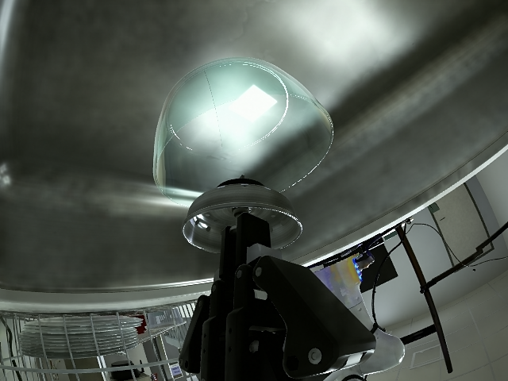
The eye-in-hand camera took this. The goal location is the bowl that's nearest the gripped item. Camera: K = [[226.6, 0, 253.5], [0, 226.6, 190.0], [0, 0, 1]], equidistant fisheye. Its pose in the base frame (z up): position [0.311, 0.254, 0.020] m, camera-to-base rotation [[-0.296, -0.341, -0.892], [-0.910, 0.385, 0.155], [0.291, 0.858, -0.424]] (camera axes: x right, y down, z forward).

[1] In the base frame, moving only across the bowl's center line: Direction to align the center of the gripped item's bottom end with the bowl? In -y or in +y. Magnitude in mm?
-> 8.1 mm -y
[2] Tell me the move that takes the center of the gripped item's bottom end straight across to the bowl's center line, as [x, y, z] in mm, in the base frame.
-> [-4.2, -8.1, 0.0]
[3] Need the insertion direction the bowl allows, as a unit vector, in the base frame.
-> [0.00, 0.00, -1.00]
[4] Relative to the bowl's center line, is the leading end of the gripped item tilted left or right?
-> Right
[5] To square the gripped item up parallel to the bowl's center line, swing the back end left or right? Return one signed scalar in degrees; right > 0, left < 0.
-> 13
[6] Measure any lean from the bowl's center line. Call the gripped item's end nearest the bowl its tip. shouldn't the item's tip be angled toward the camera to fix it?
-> yes
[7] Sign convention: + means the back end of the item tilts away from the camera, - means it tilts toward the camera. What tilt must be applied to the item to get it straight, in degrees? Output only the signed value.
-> +10
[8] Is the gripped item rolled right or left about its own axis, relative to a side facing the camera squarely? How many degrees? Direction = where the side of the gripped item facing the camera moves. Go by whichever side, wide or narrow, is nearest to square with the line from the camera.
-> Hard to tell from this view: probably between 9 degrees left and 36 degrees right. A closer look or another angle would help.
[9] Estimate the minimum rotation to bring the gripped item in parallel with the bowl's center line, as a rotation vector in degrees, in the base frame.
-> [11, -12, 0]
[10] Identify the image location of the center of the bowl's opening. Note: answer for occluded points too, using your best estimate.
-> (249, 167)
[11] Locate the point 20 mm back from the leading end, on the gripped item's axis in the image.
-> (241, 199)
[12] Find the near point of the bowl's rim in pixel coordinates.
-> (230, 101)
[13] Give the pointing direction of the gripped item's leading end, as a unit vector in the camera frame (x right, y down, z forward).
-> [-0.04, -0.82, 0.57]
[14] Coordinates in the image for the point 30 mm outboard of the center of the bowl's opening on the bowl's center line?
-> (260, 200)
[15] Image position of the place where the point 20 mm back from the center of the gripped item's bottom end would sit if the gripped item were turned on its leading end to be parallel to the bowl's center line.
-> (247, 200)
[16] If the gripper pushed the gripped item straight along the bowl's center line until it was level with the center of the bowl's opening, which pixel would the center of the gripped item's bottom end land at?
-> (238, 169)
